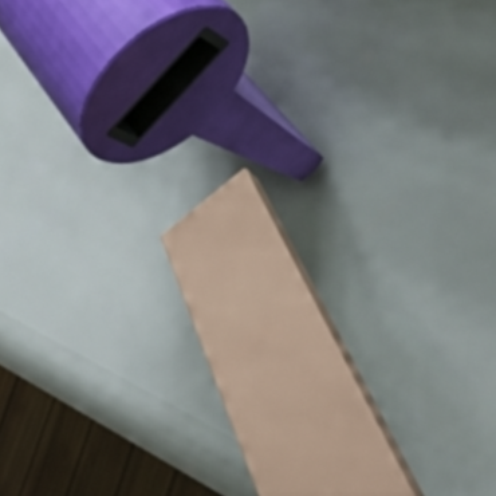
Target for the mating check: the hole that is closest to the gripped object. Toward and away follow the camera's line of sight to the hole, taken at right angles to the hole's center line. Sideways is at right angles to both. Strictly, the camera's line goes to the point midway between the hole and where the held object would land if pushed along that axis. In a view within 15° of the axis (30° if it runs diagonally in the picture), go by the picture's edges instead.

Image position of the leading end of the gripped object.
(209,208)
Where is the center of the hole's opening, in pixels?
(168,88)
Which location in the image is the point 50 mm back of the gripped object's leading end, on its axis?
(304,420)
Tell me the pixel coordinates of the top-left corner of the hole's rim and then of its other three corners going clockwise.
(199,35), (220,49), (138,138), (115,126)
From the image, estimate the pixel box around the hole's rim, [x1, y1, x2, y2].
[115, 35, 220, 138]
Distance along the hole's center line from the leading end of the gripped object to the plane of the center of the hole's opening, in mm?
29 mm
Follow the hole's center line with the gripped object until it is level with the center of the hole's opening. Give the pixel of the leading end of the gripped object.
(129,107)
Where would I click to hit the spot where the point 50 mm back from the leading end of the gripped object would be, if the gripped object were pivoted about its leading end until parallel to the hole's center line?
(386,432)
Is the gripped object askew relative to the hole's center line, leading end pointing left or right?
right
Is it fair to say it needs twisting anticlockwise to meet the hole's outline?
Yes
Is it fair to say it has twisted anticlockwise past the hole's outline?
No
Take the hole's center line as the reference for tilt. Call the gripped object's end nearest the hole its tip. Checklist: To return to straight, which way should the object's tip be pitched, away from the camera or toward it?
The tip should be pitched 20.8° toward the camera.
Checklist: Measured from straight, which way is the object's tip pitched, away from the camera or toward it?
The tip is pitched 20.8° away from the camera.
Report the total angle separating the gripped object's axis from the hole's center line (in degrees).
23.0°
